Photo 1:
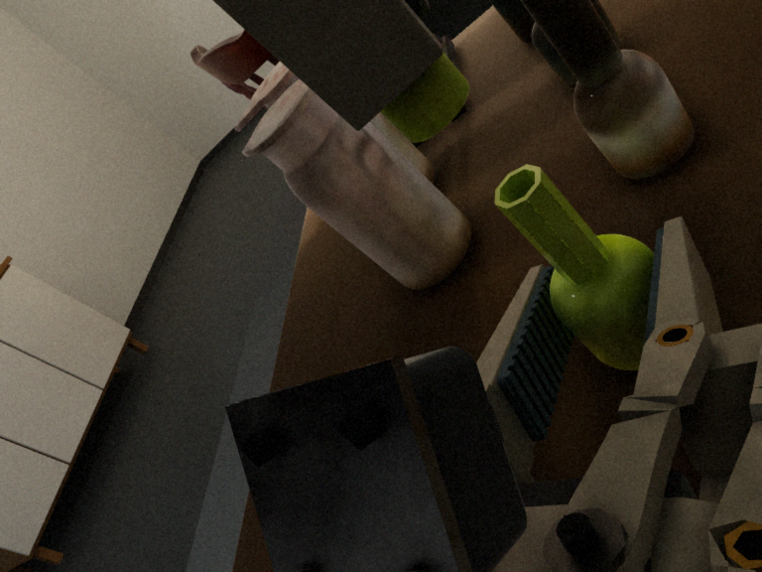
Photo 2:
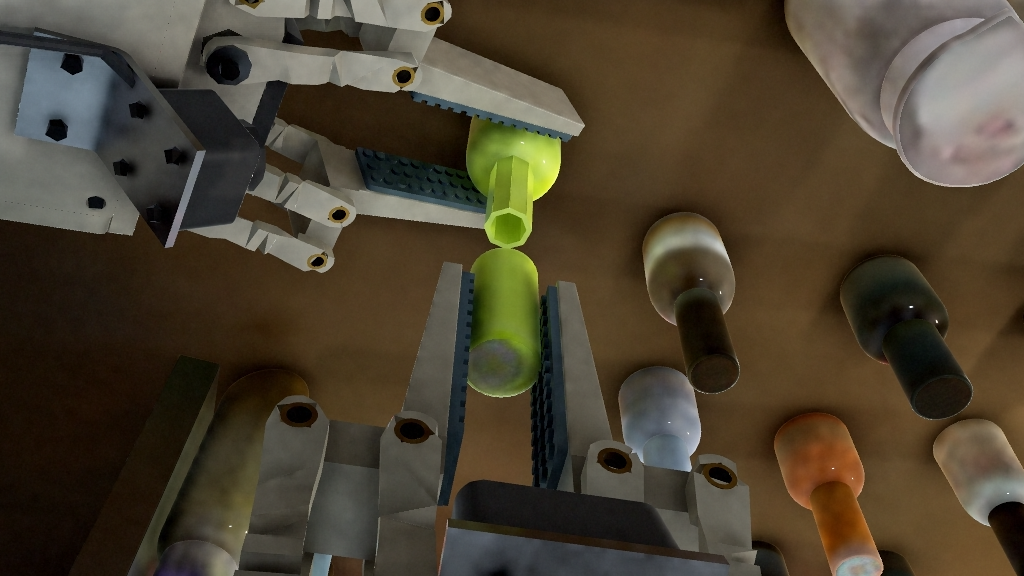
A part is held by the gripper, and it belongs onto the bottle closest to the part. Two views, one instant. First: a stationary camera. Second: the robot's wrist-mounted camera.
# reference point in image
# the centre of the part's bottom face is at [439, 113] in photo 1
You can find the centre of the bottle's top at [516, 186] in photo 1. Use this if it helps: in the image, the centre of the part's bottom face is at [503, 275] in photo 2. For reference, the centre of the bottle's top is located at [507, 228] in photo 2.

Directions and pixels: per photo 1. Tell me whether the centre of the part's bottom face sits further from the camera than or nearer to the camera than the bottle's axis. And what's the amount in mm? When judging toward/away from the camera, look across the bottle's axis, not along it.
0.1 mm nearer

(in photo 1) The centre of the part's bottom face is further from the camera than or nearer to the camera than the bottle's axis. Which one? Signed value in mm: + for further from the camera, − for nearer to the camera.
-0.1

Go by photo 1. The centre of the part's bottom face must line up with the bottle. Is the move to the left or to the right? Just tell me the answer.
Right

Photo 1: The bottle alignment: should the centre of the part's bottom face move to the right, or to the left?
Right

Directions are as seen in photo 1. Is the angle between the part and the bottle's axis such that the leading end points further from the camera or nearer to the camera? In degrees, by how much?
1° nearer
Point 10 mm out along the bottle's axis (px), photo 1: [491, 158]
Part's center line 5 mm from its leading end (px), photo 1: [423, 96]
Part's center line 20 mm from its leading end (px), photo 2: [502, 322]
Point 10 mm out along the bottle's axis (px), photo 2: [506, 247]
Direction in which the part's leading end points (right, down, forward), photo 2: [0.01, -0.54, 0.84]
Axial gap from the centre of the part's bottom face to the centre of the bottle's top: 26.5 mm
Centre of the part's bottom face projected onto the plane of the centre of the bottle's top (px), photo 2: [507, 222]
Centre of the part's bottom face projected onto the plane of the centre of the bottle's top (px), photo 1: [510, 191]
